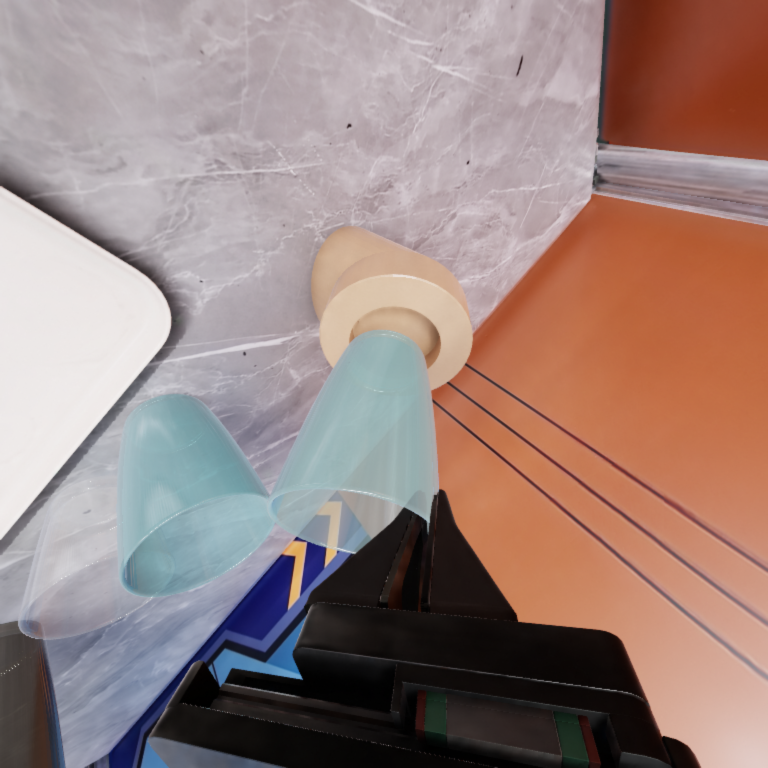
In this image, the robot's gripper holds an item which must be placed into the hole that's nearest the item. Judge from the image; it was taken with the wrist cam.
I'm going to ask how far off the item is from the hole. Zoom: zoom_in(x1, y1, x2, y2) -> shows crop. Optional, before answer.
zoom_in(180, 220, 530, 570)
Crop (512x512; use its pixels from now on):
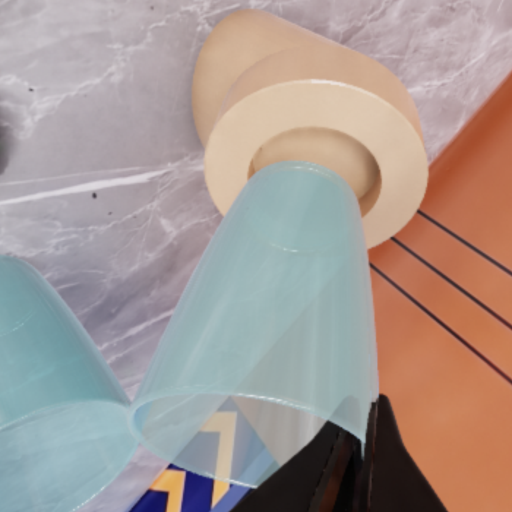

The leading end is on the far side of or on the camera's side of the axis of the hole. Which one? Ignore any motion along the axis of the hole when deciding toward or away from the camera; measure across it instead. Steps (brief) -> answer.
Leading end at (300, 206), hole at (313, 184)
Gap along the axis ≈ 9.4 mm
Pushed straight in, it lands at (301, 194)
Its miss has a component of 10.7 px away from the camera
Scale that way ≈ 1.57 px/mm
Offset = 10.7 / 1.57 = 6.8 mm
=> Far side

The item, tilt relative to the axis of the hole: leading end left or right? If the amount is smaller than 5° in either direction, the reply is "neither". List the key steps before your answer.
Leading end at (300, 206)
50 mm back along its center line: (283, 288)
If it were straight, that would be at (290, 288)
The difference has a component of 7.0 px left
At about 2.45 px/mm, that's 7.0 / 2.45 = 2.9 mm
Its back end leans asin(2.9 / 50) = 3° that way, so its leading end points right
=> neither

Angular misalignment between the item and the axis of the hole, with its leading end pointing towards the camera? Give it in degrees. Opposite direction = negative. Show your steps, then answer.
If it were straight, the item would be seen about 42° from end-on
It's seen about 43° from end-on
Its back end leans 43 - 42 = 1° away from the camera, so its leading end points towards the camera
=> 1

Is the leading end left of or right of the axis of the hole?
Left

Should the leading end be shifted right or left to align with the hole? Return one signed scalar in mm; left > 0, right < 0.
-5.4

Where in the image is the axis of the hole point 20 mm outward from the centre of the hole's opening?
(311, 212)

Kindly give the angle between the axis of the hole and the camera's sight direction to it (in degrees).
39°

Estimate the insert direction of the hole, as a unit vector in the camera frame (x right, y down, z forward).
[0.08, -0.72, 0.69]

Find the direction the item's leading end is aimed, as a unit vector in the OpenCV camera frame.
[0.14, -0.72, 0.68]
